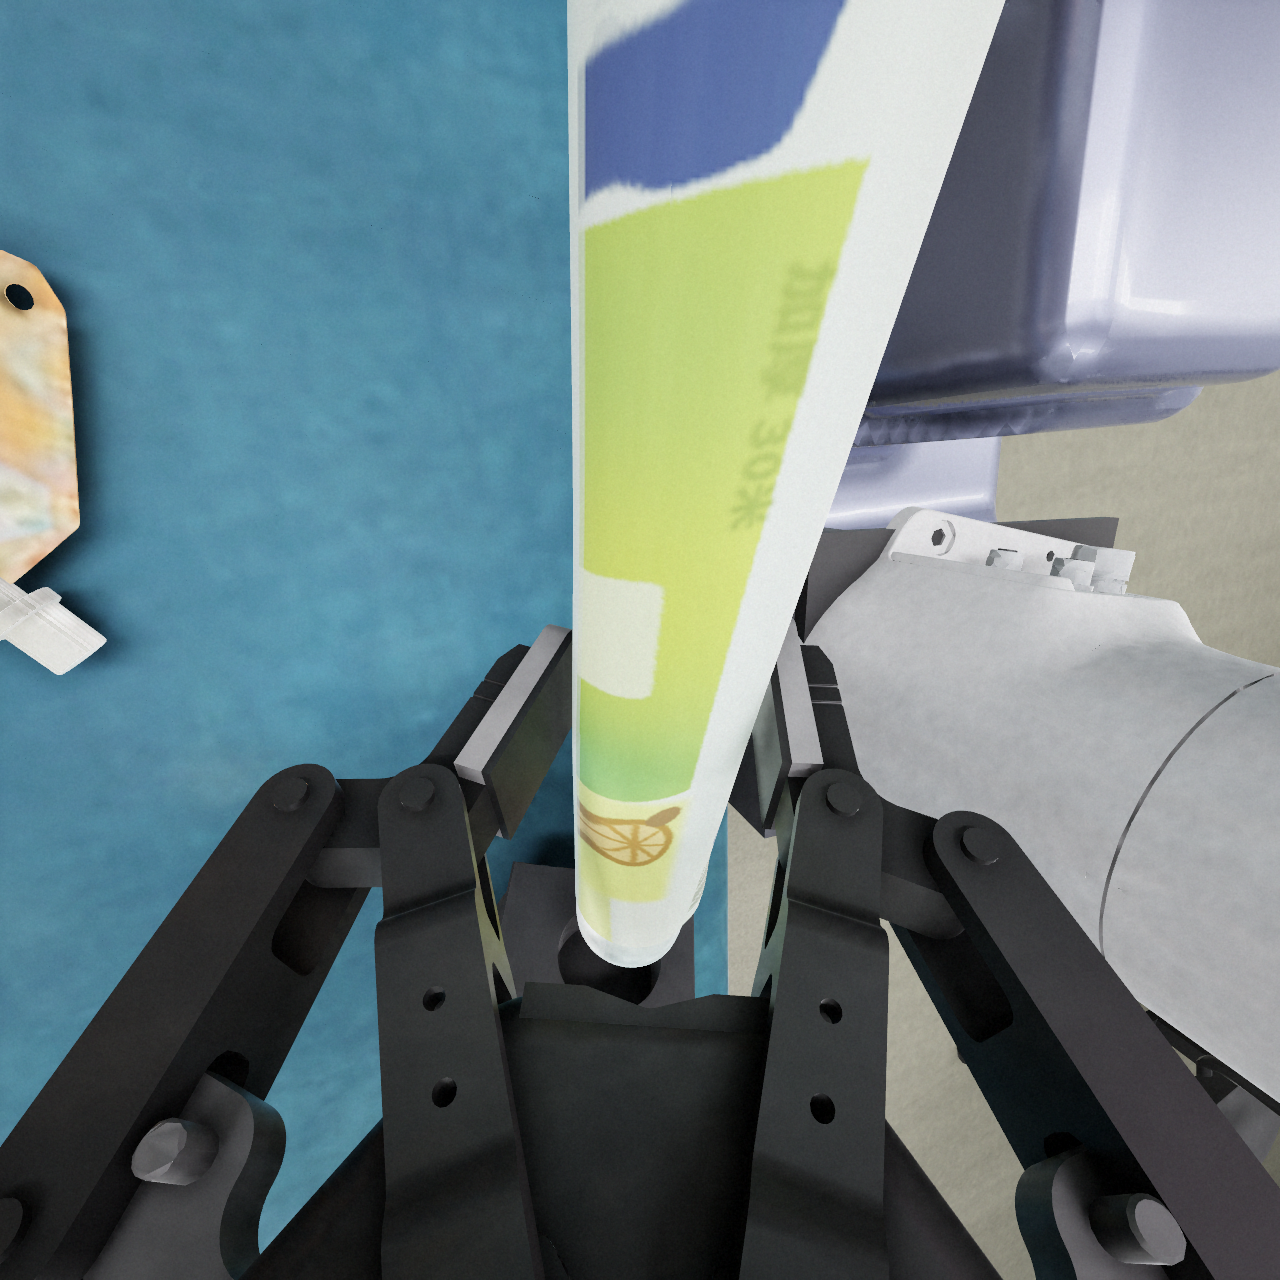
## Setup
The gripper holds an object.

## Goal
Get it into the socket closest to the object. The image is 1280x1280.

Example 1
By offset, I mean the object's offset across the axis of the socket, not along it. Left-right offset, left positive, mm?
-1.5 mm
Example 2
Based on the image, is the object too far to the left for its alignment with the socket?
No
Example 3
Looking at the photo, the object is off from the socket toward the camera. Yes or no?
No
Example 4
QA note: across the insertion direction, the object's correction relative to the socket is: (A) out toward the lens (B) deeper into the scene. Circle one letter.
A
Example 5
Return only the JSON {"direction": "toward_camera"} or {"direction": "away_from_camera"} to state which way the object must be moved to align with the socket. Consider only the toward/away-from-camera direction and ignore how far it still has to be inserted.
{"direction": "toward_camera"}
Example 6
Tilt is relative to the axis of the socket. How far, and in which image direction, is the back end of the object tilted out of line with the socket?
4° to the left
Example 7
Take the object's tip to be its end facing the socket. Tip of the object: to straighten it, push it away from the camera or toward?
Toward
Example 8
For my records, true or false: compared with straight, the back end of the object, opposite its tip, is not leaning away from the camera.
True
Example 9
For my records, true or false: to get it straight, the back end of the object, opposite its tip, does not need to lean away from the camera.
False
